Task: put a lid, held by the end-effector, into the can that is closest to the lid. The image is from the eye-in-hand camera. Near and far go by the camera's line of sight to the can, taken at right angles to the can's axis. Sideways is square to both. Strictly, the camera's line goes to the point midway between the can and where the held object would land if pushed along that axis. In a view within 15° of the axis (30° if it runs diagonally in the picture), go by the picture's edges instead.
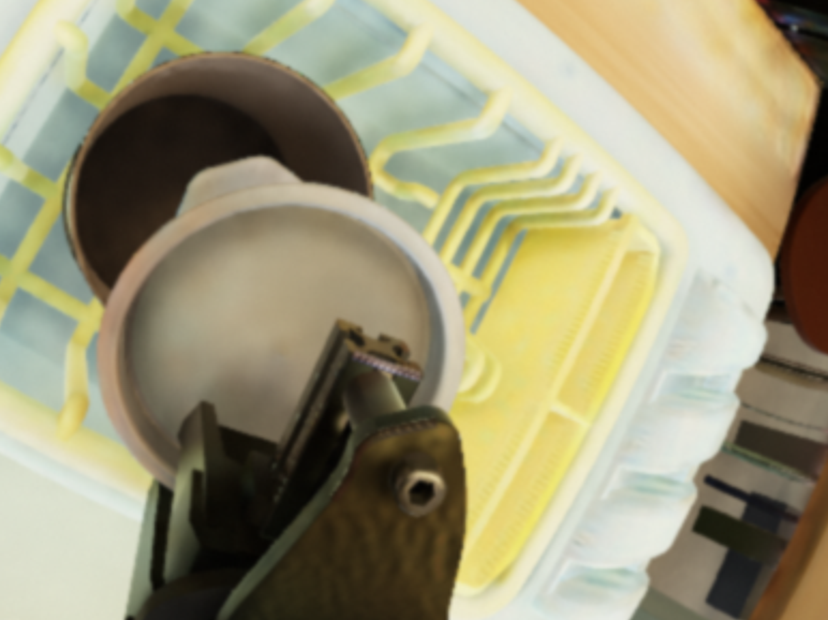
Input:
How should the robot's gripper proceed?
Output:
Tilt the lid's tail end 17 degrees toward the top of the picture and 6 degrees away from the viewer, pivoting on its leading end. Move the lid 22 mm toward the top of the picture and 15 mm toward the viewer. Then push it straight in.
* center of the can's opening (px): x=228, y=208
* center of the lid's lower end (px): x=280, y=345
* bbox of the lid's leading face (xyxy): [123, 191, 431, 475]
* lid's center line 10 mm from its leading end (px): x=285, y=369
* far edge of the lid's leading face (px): x=414, y=394
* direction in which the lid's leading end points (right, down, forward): [-0.07, -0.26, 0.96]
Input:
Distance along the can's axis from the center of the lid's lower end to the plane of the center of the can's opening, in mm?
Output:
Unclear from nearly end-on: probably 1 to 16 mm. A side view would settle it.
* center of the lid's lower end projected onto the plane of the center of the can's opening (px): x=259, y=332
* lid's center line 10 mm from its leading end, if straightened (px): x=297, y=356
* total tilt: 18 degrees
